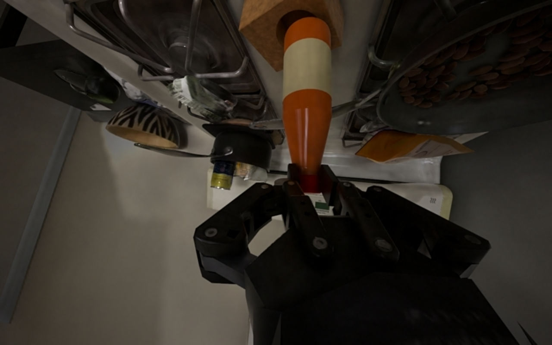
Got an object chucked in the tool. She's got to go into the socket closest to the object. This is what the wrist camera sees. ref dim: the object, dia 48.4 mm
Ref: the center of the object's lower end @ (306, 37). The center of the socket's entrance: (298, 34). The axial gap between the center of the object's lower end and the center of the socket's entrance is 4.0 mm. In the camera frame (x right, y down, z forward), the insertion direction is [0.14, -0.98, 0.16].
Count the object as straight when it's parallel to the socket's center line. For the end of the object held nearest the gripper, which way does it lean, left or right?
right
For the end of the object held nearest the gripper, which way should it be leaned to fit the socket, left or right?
left
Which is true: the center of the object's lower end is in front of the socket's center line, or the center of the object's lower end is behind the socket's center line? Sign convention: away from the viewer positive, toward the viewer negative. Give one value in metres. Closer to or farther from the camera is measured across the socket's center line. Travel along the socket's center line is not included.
-0.001
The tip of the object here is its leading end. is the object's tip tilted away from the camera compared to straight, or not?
no
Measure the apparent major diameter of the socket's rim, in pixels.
47 px
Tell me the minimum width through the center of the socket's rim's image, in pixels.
44 px
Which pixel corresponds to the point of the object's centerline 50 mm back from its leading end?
(306, 80)
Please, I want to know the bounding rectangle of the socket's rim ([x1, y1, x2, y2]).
[275, 9, 322, 53]
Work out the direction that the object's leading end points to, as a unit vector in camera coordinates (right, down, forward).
[0.03, -0.99, 0.14]
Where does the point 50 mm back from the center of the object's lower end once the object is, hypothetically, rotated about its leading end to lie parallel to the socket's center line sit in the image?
(301, 79)
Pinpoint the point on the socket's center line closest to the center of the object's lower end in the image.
(298, 37)
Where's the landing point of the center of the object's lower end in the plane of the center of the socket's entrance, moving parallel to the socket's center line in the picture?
(307, 34)
